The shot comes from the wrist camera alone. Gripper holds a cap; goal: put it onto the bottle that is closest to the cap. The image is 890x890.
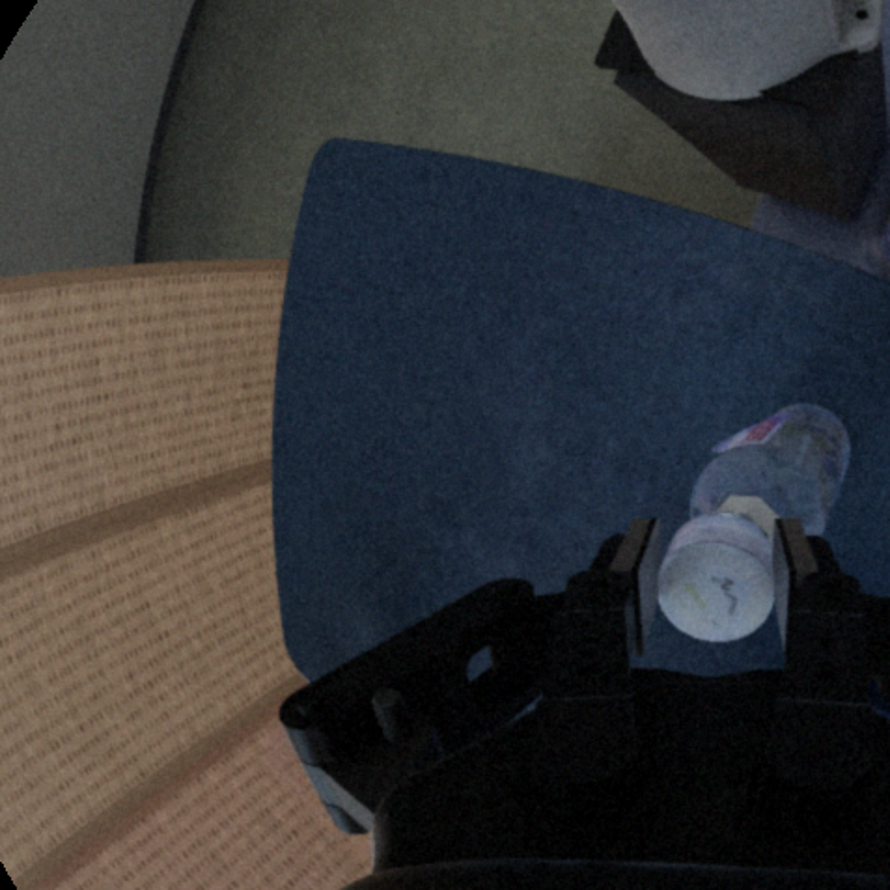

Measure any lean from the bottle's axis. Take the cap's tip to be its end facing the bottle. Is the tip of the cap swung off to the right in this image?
No.

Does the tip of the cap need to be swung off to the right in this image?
Yes.

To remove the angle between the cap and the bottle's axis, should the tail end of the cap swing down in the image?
no

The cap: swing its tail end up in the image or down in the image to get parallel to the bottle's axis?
up

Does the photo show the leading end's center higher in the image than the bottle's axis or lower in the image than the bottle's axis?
higher

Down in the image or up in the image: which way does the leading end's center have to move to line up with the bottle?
down
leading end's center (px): (721, 560)
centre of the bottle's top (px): (731, 548)
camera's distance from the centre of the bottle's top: 18.7 cm
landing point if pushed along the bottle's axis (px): (733, 544)
